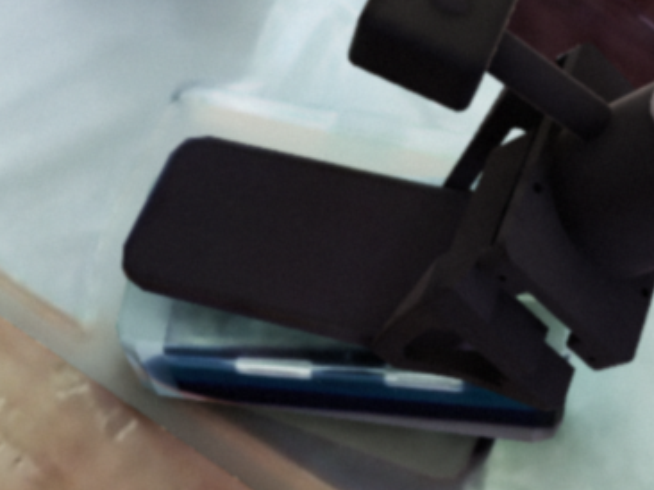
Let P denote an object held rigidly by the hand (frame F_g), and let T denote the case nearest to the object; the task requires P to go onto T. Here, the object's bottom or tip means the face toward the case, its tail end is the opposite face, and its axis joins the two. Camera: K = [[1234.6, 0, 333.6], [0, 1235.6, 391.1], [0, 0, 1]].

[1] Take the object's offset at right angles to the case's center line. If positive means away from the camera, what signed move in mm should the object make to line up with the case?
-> +6.8 mm
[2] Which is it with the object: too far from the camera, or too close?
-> Too close to the camera, 6.8 mm.
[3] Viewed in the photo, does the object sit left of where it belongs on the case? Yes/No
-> Yes
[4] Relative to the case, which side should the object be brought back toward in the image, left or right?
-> Right
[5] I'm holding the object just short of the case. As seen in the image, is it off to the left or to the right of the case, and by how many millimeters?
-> To the left, 10.3 mm
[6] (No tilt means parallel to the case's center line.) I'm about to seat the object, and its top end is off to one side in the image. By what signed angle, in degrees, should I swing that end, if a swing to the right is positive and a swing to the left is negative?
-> 1.5°
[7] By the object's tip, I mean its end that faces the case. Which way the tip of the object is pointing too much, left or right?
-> It points too much to the right.
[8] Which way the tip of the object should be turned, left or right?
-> It should be turned to the left.
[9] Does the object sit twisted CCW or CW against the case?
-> It sits twisted 12.7° CW.
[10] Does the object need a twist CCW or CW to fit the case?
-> It needs a 12.7° twist CCW.
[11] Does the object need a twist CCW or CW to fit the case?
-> It needs a 12.7° twist CCW.
